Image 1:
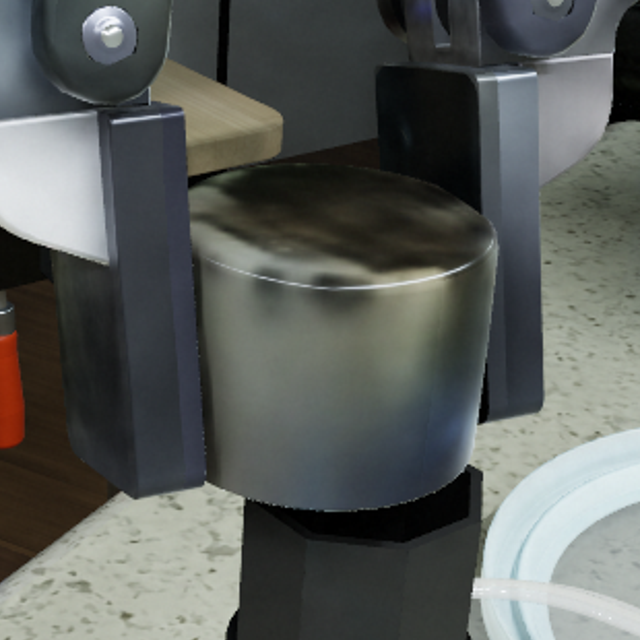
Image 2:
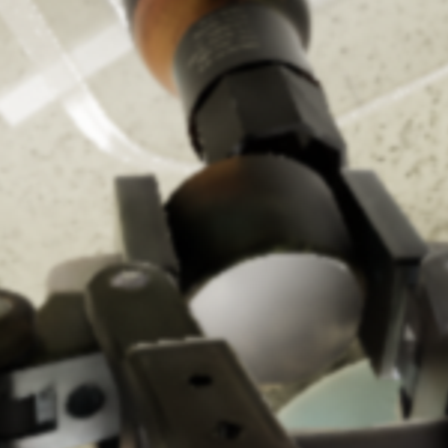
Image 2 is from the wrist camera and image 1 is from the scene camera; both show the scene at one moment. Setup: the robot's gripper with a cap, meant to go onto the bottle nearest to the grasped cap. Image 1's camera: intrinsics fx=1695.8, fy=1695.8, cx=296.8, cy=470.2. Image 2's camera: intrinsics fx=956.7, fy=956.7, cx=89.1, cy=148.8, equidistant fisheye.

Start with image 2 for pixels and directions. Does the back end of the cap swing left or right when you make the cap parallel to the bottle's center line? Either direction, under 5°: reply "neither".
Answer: neither
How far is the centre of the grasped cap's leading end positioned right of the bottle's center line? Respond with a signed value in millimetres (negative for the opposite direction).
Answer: -8.8
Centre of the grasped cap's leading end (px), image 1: (315, 433)
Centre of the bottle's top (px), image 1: (366, 483)
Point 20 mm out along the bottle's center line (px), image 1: (381, 323)
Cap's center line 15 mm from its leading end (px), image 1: (325, 306)
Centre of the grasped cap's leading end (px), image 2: (245, 229)
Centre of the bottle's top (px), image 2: (282, 185)
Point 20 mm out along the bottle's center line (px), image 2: (305, 254)
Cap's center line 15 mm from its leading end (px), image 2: (260, 285)
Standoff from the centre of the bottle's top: 9.4 mm
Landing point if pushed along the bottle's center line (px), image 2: (237, 198)
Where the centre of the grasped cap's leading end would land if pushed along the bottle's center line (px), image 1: (309, 508)
